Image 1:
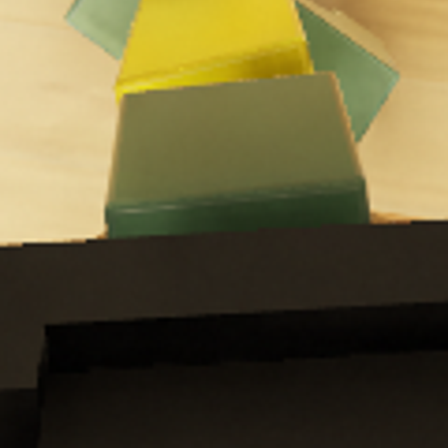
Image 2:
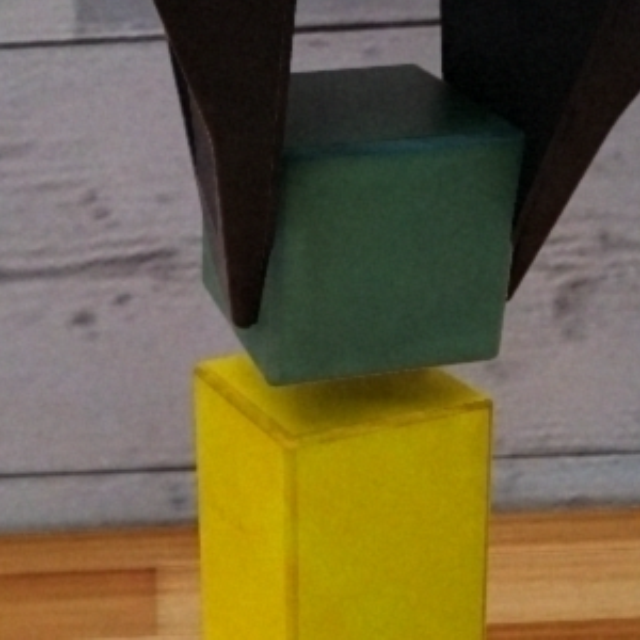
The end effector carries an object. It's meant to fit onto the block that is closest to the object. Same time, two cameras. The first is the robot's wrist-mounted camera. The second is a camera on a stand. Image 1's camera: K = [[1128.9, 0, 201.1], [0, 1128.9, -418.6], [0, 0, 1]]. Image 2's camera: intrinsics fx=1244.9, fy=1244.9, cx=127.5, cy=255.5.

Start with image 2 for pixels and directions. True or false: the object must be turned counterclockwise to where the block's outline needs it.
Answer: True

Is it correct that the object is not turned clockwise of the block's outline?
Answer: No

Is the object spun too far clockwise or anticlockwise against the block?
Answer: clockwise

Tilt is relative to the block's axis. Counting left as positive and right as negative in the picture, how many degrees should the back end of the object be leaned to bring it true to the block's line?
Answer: 4°

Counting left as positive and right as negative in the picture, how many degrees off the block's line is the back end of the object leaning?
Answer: -4°

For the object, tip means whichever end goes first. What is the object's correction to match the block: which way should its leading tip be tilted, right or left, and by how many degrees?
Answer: Right, 4 degrees

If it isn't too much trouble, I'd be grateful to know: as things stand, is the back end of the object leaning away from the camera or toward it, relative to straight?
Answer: Toward

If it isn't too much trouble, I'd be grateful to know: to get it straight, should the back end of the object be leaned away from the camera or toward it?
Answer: Away

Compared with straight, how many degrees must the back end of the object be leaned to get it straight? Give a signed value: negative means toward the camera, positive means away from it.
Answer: +8°

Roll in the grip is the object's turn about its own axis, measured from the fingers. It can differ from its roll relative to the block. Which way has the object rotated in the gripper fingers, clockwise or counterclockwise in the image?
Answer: Counterclockwise

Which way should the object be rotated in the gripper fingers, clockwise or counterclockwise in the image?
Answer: Clockwise

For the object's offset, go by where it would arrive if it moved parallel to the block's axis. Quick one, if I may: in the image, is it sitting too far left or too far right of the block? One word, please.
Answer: right

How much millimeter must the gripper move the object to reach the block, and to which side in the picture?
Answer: 0.8 mm to the left
